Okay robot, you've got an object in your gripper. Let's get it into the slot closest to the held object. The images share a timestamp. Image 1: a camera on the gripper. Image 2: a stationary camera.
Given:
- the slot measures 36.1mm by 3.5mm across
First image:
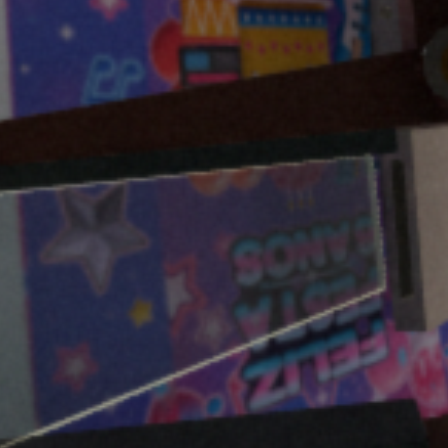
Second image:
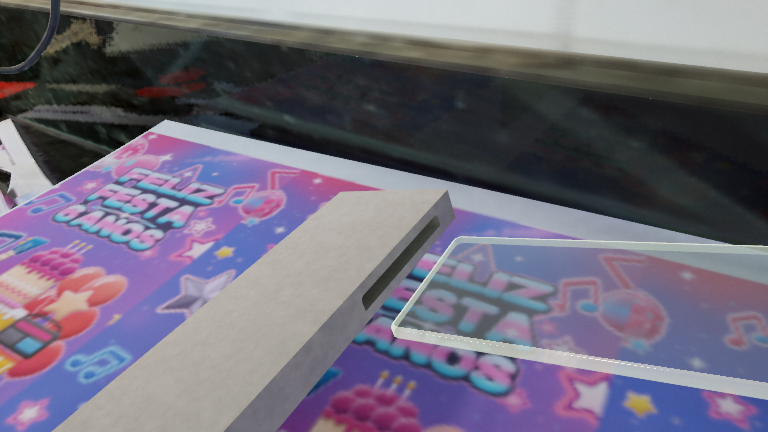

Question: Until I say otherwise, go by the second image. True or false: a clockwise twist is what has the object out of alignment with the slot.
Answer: False

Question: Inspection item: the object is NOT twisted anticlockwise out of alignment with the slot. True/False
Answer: False

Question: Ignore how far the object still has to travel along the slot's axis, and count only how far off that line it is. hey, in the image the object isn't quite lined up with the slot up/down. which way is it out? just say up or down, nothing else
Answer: down

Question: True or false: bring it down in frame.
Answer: False
